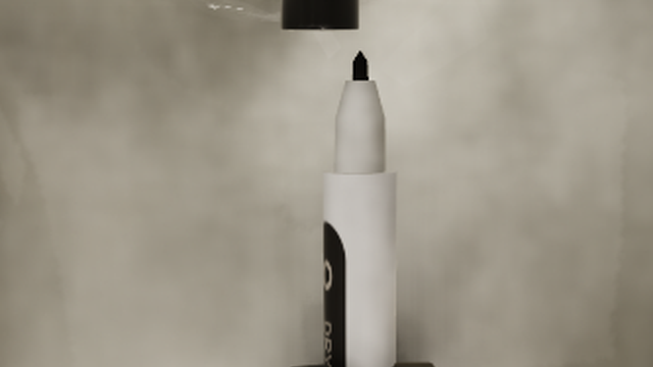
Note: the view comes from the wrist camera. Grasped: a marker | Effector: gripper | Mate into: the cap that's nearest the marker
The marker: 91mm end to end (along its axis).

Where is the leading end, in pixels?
[360, 49]
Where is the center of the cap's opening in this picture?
[320, 29]
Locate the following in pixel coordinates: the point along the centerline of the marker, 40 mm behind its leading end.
[359, 344]
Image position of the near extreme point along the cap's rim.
[319, 29]
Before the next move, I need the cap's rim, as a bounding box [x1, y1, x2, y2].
[291, 29, 348, 30]
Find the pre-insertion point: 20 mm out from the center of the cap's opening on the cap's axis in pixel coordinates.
[319, 184]
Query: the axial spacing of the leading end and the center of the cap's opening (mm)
2.5 mm
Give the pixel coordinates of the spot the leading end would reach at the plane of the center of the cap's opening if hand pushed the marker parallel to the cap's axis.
[360, 30]
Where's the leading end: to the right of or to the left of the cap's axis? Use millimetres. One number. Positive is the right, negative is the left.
5.3
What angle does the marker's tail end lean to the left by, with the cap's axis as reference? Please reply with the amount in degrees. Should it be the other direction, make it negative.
-1
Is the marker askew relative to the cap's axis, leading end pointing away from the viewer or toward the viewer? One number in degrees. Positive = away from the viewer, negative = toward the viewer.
1
